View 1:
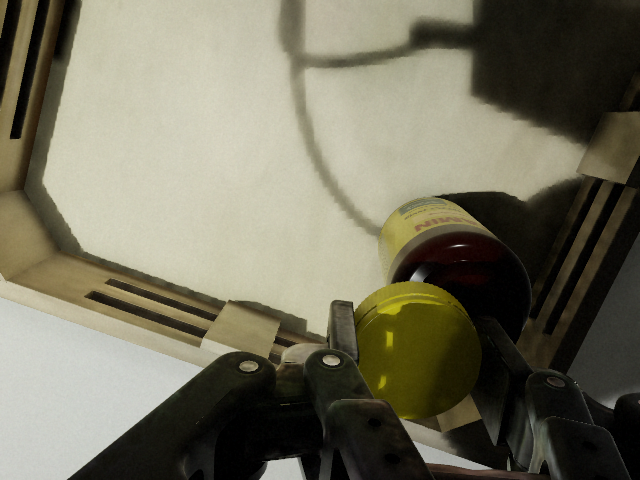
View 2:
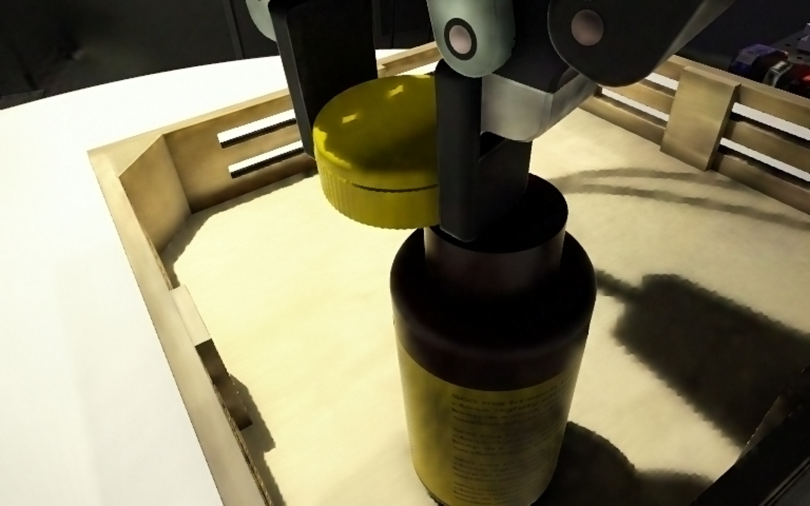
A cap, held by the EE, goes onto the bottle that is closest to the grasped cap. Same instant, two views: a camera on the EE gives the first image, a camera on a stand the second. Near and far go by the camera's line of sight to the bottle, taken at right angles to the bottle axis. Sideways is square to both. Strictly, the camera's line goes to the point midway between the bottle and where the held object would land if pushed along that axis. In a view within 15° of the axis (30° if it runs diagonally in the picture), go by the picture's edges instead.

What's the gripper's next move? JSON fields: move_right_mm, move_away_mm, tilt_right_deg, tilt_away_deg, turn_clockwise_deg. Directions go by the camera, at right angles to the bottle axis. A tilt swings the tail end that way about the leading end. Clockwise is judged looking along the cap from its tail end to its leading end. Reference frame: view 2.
{"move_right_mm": 19.5, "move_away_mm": -7.9, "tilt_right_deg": 0, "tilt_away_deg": 4, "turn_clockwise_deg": 0}
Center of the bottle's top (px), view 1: [472, 322]
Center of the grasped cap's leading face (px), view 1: [408, 340]
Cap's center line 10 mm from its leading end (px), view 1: [413, 355]
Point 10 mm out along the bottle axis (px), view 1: [479, 334]
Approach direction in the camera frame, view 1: [0.06, -0.22, 0.97]
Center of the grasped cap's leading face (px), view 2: [407, 171]
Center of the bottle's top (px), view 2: [494, 206]
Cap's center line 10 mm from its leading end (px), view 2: [404, 134]
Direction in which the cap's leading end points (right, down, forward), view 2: [0.07, 0.70, 0.71]
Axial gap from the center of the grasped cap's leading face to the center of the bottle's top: 5 mm
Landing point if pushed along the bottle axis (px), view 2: [408, 188]
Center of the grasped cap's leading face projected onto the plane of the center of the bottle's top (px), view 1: [407, 334]
